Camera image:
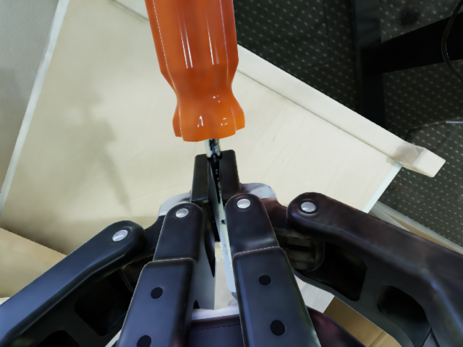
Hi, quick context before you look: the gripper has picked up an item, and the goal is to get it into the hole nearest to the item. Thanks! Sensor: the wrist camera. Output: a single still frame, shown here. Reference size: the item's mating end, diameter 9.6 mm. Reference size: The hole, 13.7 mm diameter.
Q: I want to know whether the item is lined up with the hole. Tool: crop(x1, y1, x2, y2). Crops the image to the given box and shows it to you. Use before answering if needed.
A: crop(190, 247, 290, 347)
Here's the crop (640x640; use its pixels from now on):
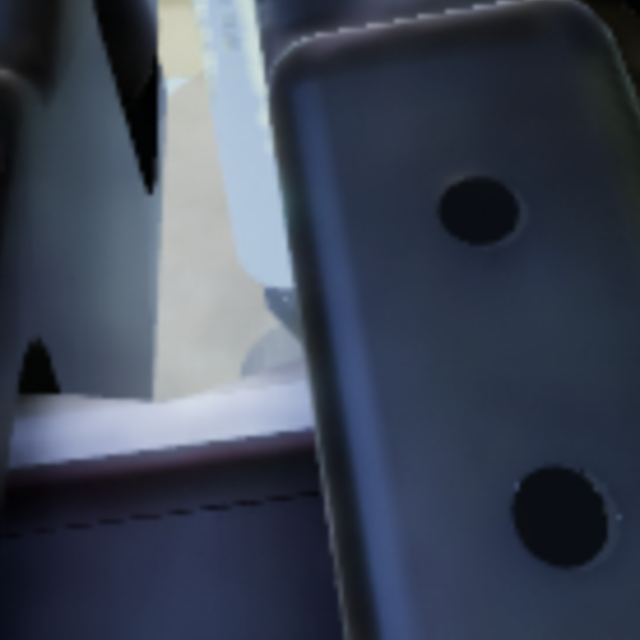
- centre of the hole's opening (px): (311, 370)
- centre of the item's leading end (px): (306, 341)
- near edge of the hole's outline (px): (321, 428)
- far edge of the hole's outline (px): (302, 317)
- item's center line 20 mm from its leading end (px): (280, 185)
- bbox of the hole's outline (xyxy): [239, 315, 384, 429]
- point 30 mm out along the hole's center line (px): (265, 95)
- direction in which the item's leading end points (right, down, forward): [0.12, 0.89, 0.43]
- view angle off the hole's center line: 47.0 deg
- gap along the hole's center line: 4 mm
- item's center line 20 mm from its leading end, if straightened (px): (275, 158)
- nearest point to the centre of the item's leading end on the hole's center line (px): (305, 333)
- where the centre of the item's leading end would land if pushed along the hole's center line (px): (312, 378)

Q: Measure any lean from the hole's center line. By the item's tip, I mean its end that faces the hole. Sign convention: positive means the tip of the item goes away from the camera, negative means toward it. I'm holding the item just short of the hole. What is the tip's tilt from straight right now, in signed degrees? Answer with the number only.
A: 9.8

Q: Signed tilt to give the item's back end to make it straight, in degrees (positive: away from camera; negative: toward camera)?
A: +9.8°
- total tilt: 9.8 deg
